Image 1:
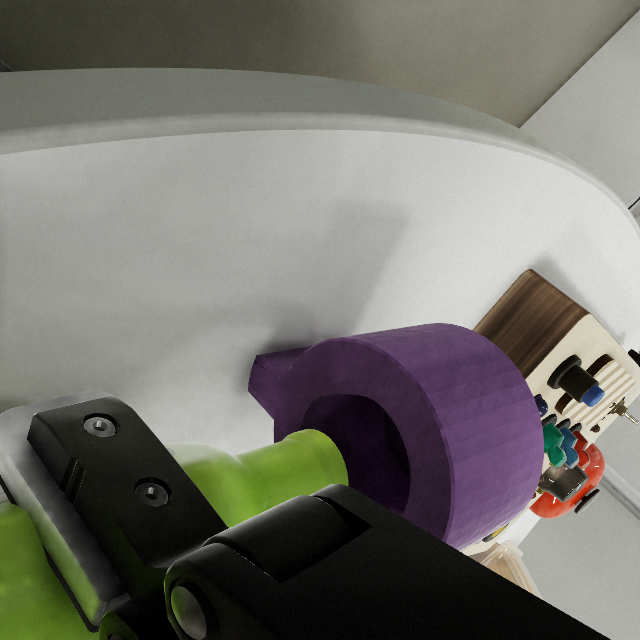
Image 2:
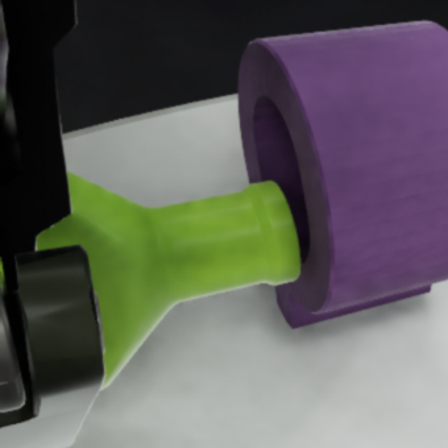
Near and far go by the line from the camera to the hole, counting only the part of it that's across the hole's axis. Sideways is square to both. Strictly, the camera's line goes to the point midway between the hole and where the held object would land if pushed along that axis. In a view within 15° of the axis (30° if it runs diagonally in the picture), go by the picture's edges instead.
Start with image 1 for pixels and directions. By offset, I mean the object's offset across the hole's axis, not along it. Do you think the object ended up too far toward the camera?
No
